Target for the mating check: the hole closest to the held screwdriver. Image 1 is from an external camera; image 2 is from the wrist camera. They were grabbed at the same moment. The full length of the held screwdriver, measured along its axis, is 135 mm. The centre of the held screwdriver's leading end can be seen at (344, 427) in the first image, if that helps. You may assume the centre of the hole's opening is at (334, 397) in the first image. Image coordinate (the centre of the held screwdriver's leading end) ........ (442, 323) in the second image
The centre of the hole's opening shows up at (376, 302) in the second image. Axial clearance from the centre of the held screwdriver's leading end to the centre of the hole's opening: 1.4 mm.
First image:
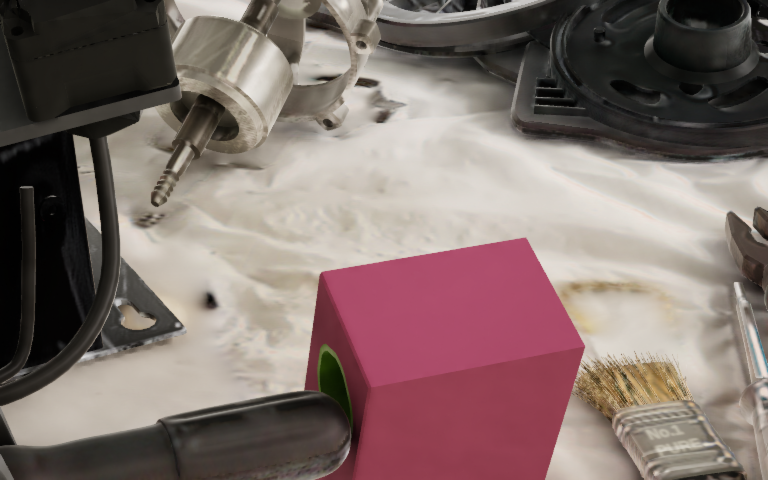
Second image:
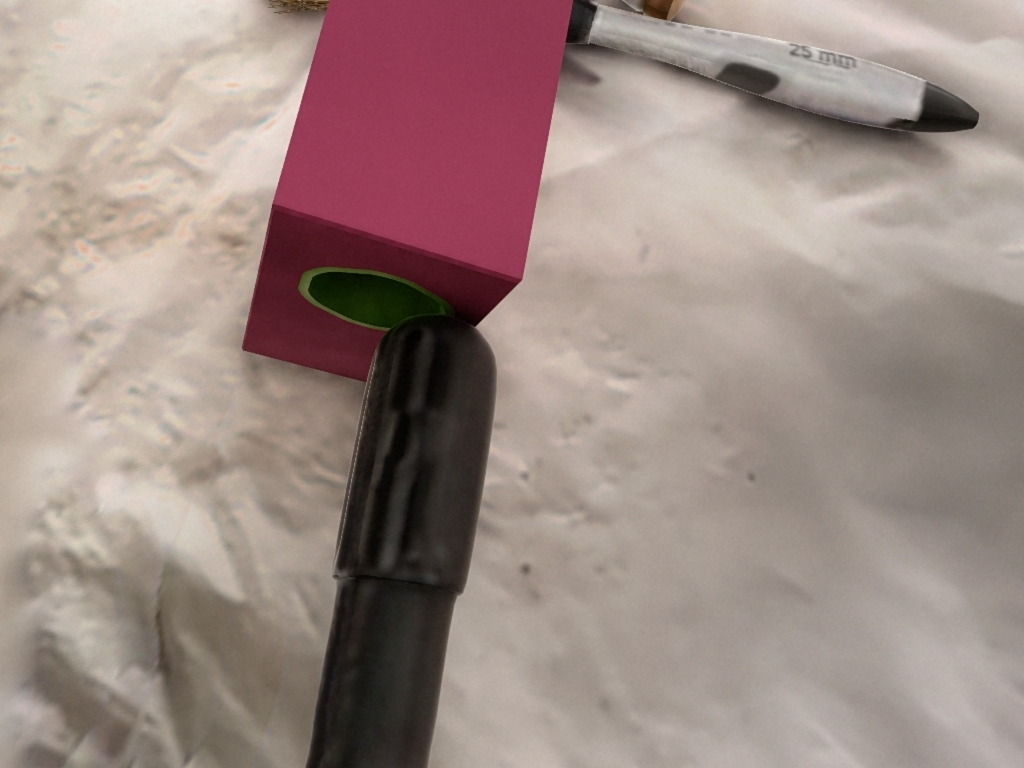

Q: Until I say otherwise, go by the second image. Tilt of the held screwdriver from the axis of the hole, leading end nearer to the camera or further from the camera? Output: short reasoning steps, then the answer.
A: If it were straight, the held screwdriver would be seen about 70° from end-on
It's seen about 68° from end-on
Its back end leans 70 - 68 = 2° nearer to the camera, so its leading end points further from the camera
Final answer: further

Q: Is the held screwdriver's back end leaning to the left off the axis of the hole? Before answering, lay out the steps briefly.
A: Leading end at (442, 323)
50 mm back along its center line: (392, 643)
If it were straight, that would be at (376, 641)
The difference has a component of 15.1 px to the right
At about 6.96 px/mm, that's 15.1 / 6.96 = 2.2 mm
Its back end leans asin(2.2 / 50) = 3° that way, so its leading end points to the left
Final answer: no

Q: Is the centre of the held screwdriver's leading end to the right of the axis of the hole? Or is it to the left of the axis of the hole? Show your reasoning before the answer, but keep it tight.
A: Leading end at (442, 323), hole at (376, 302)
Gap along the axis ≈ 1.4 mm
Pushed straight in, it lands at (444, 316)
Its miss has a component of 68.6 px to the right
Scale that way ≈ 6.24 px/mm
Offset = 68.6 / 6.24 = 11.0 mm
Final answer: right
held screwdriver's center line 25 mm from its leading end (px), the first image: (240, 448)
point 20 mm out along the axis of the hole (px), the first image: (252, 413)
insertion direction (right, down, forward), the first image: [0.94, -0.15, 0.31]
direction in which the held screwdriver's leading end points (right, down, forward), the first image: [0.92, -0.15, 0.36]
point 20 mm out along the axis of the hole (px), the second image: (349, 420)
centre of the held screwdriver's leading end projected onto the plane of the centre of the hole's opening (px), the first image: (350, 426)

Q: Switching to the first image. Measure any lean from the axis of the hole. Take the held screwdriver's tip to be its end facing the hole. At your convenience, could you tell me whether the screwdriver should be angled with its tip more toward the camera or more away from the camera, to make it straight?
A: Toward
